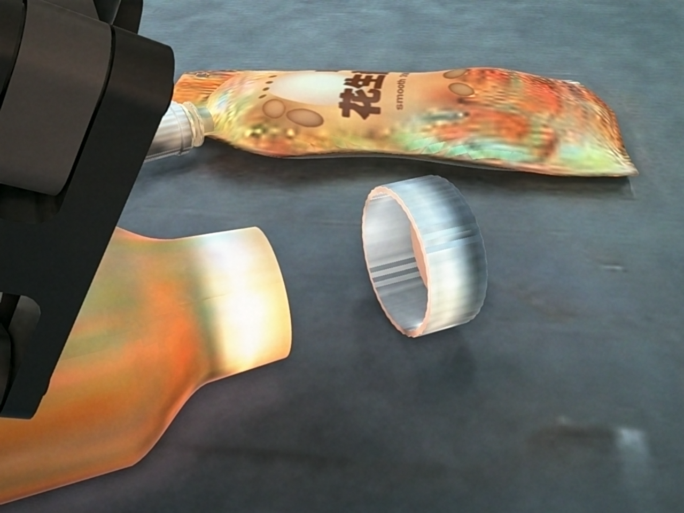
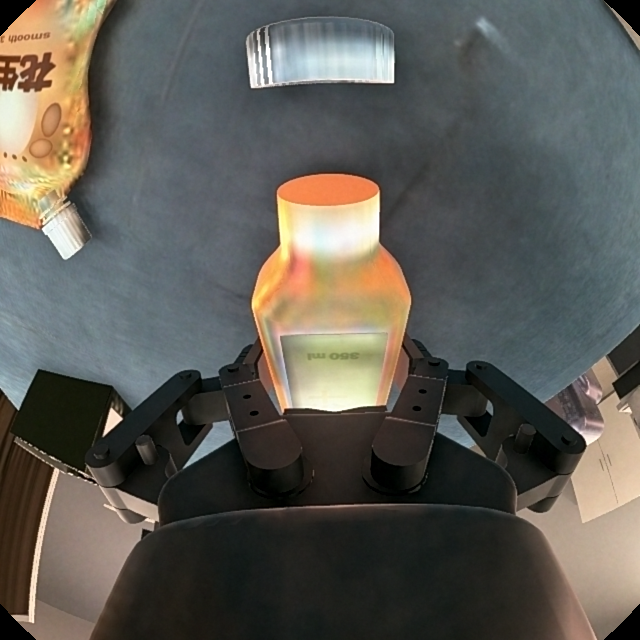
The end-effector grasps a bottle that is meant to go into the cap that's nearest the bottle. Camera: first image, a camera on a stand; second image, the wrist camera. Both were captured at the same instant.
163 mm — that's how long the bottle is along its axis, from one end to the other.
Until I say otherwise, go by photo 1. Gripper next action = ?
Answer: It's lined up and straight, so slide it straight in.
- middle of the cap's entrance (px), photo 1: [393, 262]
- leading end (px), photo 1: [268, 292]
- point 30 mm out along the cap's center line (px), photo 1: [285, 289]
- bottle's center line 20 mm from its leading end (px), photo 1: [188, 311]
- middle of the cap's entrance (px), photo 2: [322, 81]
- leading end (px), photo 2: [328, 187]
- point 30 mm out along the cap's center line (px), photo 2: [326, 173]
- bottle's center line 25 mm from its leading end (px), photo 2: [330, 251]
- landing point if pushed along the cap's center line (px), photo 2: [323, 81]
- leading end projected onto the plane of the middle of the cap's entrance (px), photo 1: [394, 261]
